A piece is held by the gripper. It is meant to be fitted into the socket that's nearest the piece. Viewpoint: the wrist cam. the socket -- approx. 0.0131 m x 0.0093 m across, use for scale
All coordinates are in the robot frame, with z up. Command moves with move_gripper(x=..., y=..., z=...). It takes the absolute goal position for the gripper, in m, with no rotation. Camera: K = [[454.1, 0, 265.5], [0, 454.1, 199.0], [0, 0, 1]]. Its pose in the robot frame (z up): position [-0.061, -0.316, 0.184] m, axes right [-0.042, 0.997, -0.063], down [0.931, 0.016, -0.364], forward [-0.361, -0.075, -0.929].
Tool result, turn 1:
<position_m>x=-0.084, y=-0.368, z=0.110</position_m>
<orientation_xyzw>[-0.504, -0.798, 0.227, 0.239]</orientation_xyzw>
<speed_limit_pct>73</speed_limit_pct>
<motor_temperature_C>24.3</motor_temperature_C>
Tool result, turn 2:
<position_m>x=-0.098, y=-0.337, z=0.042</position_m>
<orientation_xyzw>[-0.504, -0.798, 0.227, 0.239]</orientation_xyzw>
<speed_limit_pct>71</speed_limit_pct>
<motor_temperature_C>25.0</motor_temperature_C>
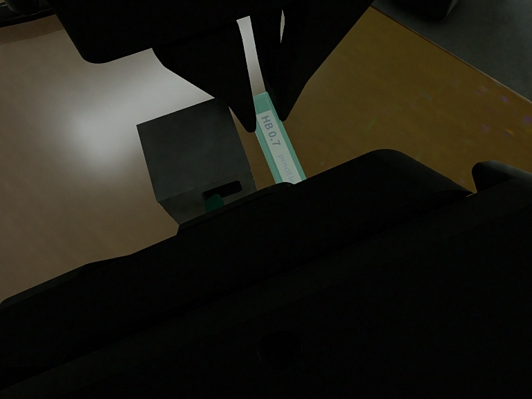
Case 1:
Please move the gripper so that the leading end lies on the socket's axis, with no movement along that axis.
move_gripper(x=-0.099, y=-0.333, z=0.043)
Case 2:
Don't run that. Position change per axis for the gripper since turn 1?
x=-0.014, y=0.031, z=-0.068
